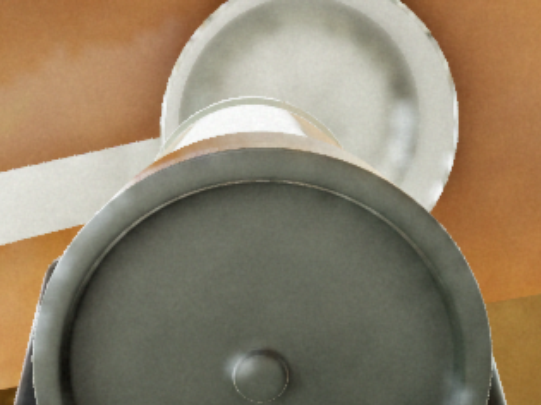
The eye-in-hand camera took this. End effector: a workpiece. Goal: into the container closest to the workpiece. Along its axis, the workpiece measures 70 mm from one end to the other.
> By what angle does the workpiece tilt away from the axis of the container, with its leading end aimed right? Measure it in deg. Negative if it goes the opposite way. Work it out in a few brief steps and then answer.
Leading end at (251, 204)
50 mm back along its center line: (256, 297)
If it were straight, that would be at (261, 296)
The difference has a component of 5.5 px left
At about 10.57 px/mm, that's 5.5 / 10.57 = 0.5 mm
Its back end leans asin(0.5 / 50) = 1° that way, so its leading end points right
Final answer: 1

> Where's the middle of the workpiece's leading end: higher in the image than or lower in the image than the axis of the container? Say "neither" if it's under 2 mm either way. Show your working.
Leading end at (251, 204), container at (308, 137)
Gap along the axis ≈ 20.9 mm
Pushed straight in, it lands at (249, 185)
Its miss has a component of 48.6 px down in the image
Scale that way ≈ 5.52 px/mm
Offset = 48.6 / 5.52 = 8.8 mm
Final answer: lower

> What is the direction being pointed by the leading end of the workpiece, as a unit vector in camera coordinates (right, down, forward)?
[0.02, -0.34, 0.94]
